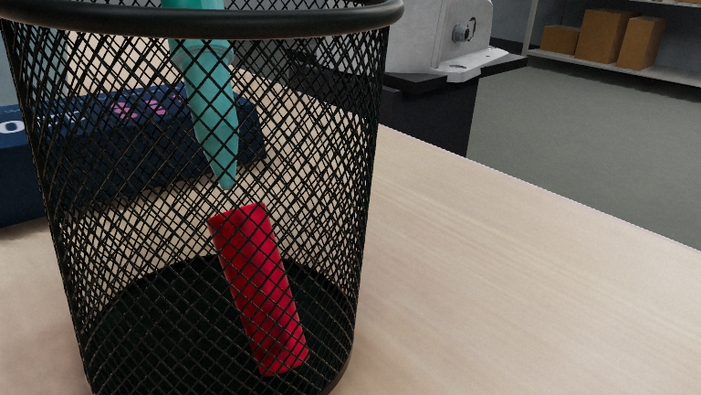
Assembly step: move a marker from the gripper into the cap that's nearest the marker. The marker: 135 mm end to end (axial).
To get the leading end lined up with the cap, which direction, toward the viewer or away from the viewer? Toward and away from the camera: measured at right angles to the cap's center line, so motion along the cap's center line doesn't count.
Away
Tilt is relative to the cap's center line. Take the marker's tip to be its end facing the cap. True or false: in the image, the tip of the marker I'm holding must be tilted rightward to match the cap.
True
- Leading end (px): (228, 189)
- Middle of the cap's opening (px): (235, 211)
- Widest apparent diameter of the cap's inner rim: 52 px
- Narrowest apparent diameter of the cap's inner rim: 5 px
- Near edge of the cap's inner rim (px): (234, 208)
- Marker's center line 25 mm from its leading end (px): (210, 97)
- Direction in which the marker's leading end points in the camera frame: [0.23, 0.96, -0.16]
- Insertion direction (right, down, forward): [0.32, 0.95, -0.05]
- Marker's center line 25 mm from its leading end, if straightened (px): (198, 96)
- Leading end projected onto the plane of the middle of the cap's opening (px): (234, 207)
